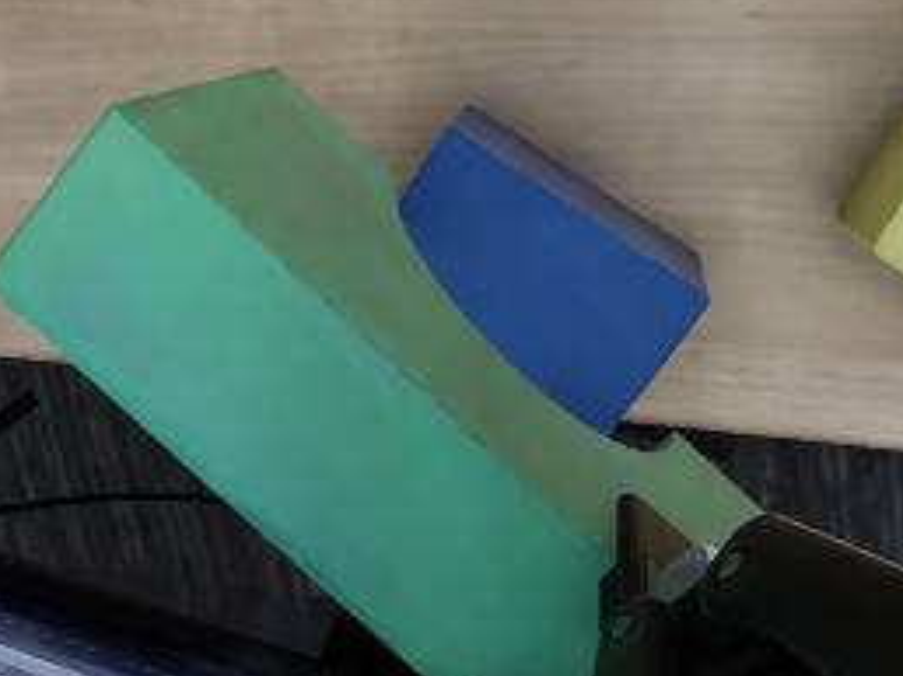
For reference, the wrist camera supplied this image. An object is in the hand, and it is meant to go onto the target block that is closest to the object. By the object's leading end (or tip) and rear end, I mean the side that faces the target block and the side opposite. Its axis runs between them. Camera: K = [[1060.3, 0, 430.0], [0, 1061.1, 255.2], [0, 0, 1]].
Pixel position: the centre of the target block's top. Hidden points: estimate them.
(494, 335)
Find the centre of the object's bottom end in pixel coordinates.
(481, 360)
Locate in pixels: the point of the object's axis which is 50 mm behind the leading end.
(442, 458)
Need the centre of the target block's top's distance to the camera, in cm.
26.1 cm
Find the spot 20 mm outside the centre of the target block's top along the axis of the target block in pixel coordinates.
(483, 365)
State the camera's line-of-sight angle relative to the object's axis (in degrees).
21.6°
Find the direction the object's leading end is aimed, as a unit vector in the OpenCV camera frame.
[0.18, -0.25, 0.95]
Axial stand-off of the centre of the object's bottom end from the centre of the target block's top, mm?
27 mm
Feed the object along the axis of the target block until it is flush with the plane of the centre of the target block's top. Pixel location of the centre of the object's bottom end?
(497, 319)
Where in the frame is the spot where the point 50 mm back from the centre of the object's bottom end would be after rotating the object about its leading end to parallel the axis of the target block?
(441, 463)
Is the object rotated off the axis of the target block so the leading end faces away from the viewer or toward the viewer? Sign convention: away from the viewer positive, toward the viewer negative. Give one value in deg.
1.2
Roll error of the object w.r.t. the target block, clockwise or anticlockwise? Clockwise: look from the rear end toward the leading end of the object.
clockwise
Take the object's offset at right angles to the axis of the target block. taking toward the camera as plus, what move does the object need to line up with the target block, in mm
-4 mm
